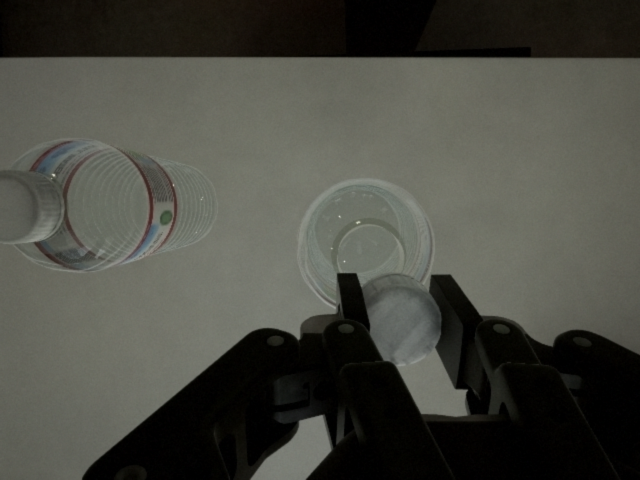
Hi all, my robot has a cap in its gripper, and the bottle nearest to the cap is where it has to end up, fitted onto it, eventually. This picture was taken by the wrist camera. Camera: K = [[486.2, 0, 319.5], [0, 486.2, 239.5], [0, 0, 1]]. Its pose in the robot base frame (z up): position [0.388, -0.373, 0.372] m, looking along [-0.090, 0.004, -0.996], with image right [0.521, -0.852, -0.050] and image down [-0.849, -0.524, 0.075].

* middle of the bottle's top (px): (368, 255)
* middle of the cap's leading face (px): (392, 311)
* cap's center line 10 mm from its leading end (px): (397, 322)
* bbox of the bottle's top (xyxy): [331, 217, 406, 292]
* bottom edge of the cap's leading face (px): (391, 349)
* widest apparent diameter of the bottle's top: 76 px
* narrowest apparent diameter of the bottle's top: 75 px
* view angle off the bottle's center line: 7 deg
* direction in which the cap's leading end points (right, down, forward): [-0.03, -0.21, 0.98]
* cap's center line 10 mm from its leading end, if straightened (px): (395, 318)
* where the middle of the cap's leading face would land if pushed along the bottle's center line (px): (386, 298)

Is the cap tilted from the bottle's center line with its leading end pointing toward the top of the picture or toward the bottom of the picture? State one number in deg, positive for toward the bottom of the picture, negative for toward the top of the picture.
-8

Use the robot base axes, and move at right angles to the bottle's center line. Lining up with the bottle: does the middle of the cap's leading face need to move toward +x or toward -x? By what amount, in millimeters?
10.9 mm +x

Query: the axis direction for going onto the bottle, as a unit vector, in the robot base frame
[0.00, 0.00, -1.00]

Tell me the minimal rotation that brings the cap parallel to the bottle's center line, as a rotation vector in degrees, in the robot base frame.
[-8, 4, 0]

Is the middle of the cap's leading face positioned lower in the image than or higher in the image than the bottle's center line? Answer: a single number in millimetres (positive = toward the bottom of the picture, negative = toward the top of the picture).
+17.2

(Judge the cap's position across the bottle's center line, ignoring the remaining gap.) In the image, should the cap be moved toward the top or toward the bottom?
Top

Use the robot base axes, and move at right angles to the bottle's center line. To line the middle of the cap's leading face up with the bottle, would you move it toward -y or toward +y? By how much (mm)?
15.2 mm +y
